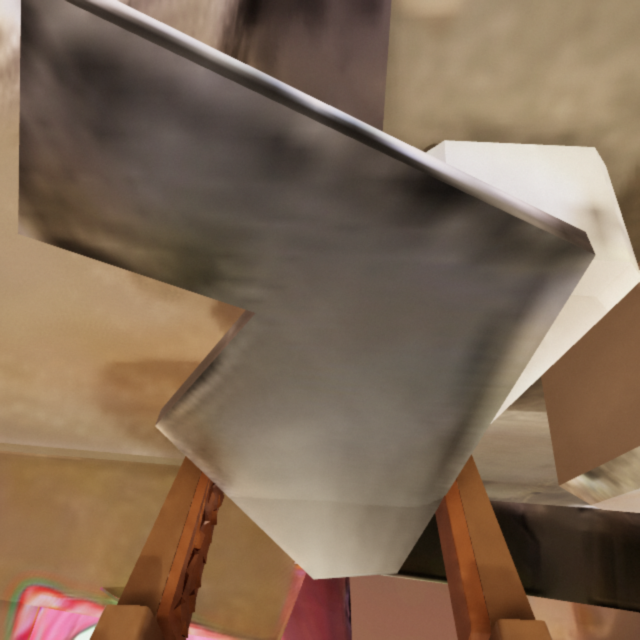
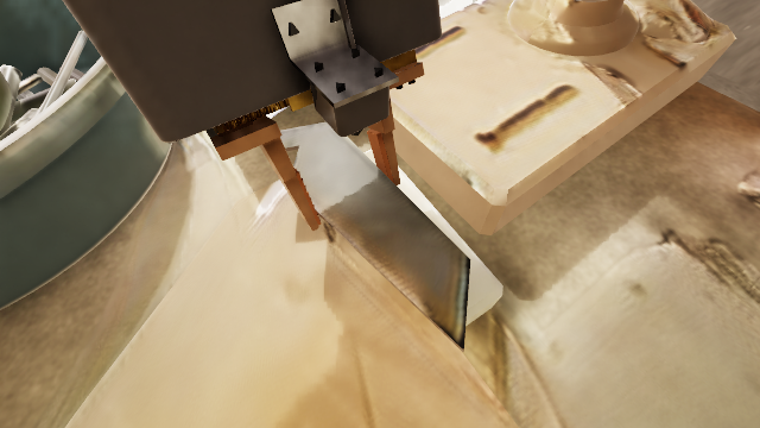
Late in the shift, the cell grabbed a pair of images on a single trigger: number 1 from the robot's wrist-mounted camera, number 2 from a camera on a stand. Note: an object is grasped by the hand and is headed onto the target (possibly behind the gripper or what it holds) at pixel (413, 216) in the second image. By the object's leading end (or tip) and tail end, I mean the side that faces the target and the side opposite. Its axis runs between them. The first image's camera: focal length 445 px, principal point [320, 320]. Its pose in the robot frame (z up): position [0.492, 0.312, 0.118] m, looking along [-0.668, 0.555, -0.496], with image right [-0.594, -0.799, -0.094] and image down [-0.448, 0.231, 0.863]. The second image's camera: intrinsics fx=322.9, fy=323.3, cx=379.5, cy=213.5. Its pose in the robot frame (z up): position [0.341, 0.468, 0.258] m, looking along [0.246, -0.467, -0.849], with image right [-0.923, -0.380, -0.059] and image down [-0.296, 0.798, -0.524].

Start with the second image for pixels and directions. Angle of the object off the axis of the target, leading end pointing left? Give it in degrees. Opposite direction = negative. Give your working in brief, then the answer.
Leading end at [353, 203]
10 mm back along its center line: [350, 191]
If it were straight, that would be at [351, 193]
The difference has a component of 1.1 px left
At about 1.77 px/mm, that's 1.1 / 1.77 = 0.6 mm
Its tail end leans asin(0.6 / 10) = 3° that way, so its leading end points right
=> -3
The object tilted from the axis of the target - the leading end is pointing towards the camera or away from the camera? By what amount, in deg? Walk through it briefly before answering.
If it were straight, the object would be seen about 35° from end-on
It's seen about 43° from end-on
Its tail end leans 43 - 35 = 8° away from the camera, so its leading end points towards the camera
=> towards, 8 deg
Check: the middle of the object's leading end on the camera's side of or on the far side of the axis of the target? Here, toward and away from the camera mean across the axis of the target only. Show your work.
The second image: leading end at [353, 203], target at [413, 216]
The first image: leading end at [317, 494], target at [442, 419]
Let g be the gap along the axis, d the offset away from the second image's camera, and s the offset to the right in the second image
s ≈ -36.2 mm
In the second image it looks 5.8 mm out along the axis: 0.52 g + 0.84 d + 0.14 s = 5.8
In the first image it looks 17.4 mm out along the axis: 0.95 g - 0.23 d + 0.2 s = 17.4
Solving: g = 25.3 mm, d = -2.7 mm
=> camera's side
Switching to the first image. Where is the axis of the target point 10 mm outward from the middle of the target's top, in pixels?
[444, 455]
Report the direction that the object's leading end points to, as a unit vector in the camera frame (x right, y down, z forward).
[0.09, -0.78, 0.62]
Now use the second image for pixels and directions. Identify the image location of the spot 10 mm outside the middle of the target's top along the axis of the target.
[413, 208]
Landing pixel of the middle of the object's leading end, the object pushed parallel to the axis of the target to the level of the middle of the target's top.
[358, 224]
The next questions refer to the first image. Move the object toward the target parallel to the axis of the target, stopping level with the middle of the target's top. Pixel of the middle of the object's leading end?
[327, 391]
